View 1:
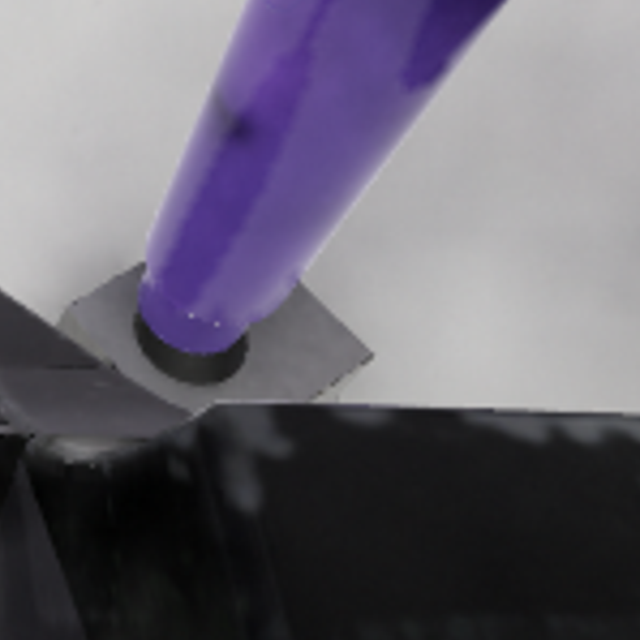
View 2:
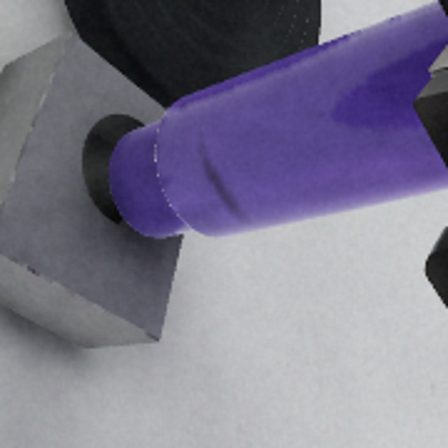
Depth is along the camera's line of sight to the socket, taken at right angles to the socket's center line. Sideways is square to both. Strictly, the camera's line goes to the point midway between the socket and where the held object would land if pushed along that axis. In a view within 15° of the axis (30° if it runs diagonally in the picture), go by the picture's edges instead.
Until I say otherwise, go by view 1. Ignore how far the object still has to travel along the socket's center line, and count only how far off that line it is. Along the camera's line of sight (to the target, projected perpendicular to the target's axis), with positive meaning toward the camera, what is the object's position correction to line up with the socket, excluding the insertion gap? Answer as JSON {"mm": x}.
{"mm": 3.5}
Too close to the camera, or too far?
Too far.
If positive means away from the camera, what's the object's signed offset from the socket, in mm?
+3.5 mm
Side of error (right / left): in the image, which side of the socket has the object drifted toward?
Left
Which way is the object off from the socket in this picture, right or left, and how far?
Left, 2.9 mm
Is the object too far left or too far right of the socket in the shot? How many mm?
Left, 2.9 mm
